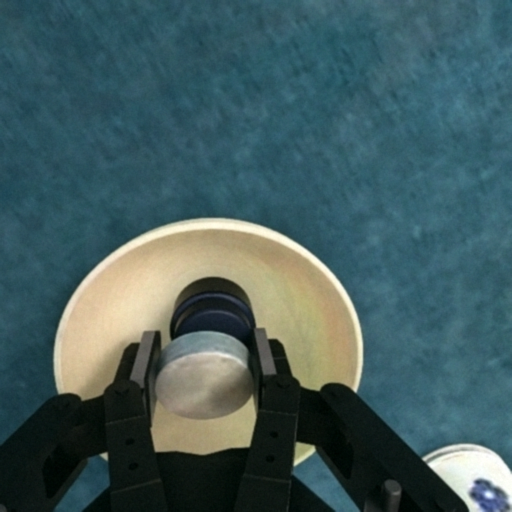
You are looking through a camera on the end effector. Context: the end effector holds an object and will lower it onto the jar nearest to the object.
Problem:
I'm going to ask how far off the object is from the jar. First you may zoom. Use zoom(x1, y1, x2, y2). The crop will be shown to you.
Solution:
zoom(140, 270, 320, 450)
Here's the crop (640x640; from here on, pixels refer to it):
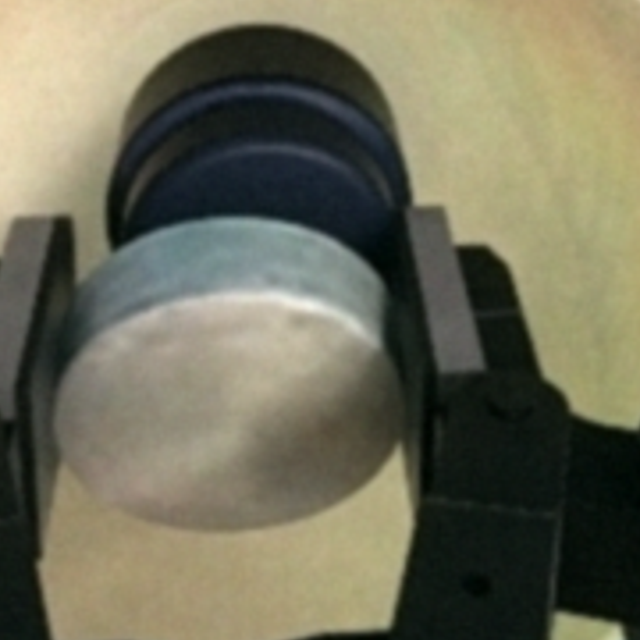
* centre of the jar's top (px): (260, 266)
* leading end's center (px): (231, 339)
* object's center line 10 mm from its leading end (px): (231, 405)
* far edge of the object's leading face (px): (231, 451)
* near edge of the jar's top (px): (262, 139)
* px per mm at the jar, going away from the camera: 7.2
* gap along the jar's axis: 0.75 cm
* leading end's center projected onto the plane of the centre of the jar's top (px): (232, 305)
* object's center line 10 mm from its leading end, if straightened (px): (230, 388)
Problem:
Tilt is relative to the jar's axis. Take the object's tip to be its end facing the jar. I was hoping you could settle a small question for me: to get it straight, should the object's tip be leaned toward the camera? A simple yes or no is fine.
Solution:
No
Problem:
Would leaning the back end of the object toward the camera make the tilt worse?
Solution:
No
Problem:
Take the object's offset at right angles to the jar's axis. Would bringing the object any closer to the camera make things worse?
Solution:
No
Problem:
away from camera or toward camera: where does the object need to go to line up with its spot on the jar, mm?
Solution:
toward camera, 5.5 mm
